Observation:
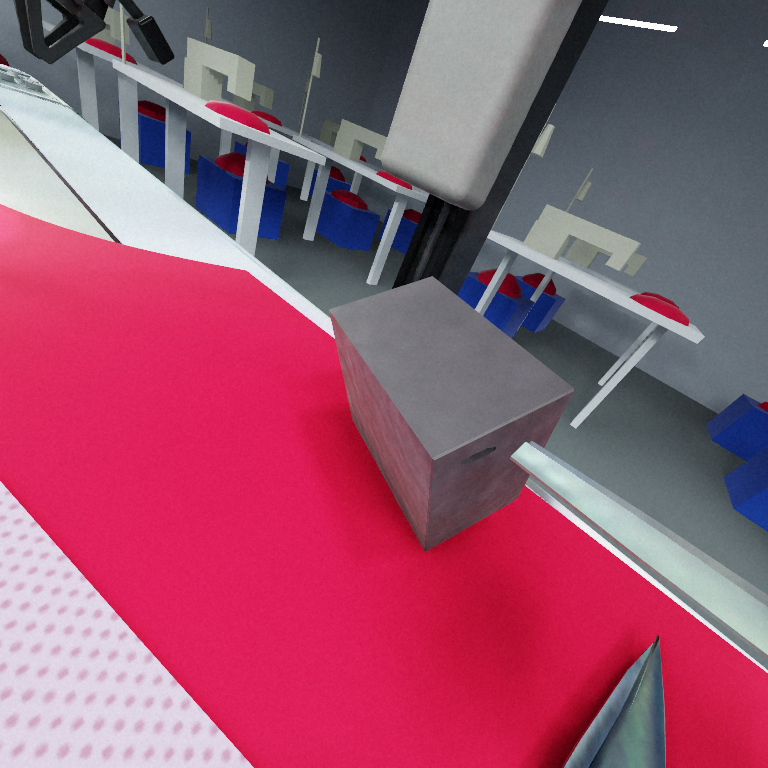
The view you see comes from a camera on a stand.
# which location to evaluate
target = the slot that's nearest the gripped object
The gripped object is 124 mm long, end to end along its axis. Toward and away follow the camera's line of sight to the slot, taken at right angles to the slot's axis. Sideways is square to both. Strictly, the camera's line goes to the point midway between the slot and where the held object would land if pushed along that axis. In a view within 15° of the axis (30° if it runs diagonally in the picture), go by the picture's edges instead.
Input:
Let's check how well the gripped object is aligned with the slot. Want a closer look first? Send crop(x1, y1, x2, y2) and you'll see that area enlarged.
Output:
crop(430, 380, 720, 670)
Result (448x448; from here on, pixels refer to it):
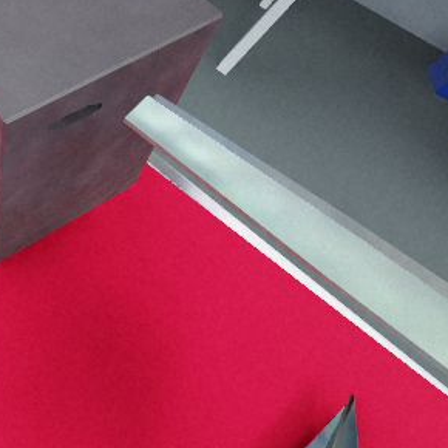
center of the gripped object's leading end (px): (138, 106)
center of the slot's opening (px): (75, 116)
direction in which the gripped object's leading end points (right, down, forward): [-0.66, -0.52, 0.54]
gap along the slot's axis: 6.0 mm
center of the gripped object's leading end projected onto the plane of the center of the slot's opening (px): (108, 73)
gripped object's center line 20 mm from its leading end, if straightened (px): (268, 245)
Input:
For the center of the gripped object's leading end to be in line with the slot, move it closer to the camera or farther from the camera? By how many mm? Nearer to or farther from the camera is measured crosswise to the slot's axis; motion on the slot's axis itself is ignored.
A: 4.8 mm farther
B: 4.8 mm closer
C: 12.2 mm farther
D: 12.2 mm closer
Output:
A
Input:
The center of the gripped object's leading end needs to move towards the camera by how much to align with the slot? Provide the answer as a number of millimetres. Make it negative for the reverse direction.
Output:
-4.8
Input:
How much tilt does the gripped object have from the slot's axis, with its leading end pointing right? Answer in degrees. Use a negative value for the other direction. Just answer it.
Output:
-13
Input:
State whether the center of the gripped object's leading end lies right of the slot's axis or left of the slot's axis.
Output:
right
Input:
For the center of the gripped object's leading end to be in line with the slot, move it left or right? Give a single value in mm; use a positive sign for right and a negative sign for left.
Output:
-7.6
